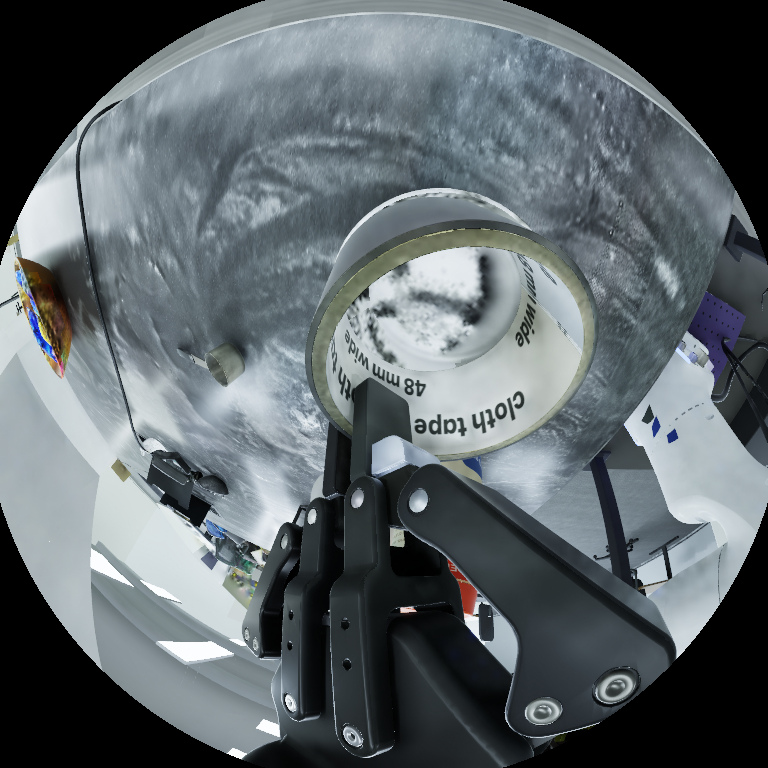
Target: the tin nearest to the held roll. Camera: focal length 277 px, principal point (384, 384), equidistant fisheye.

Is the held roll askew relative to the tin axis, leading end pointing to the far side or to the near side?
Near side
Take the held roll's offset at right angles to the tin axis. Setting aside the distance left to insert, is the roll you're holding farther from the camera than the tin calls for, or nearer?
Nearer
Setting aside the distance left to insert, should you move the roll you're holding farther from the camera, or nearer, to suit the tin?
Farther
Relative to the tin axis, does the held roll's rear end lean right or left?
Right
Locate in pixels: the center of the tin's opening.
(442, 309)
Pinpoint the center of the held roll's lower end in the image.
(436, 301)
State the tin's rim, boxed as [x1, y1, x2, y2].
[334, 192, 554, 397]
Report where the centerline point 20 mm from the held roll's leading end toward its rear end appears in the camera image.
(445, 326)
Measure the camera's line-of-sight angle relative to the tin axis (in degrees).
22 deg
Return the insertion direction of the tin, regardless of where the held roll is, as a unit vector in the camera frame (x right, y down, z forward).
[0.22, -0.60, 0.77]
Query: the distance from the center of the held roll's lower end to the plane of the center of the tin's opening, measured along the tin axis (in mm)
20 mm
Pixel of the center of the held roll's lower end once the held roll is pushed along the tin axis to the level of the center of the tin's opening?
(438, 287)
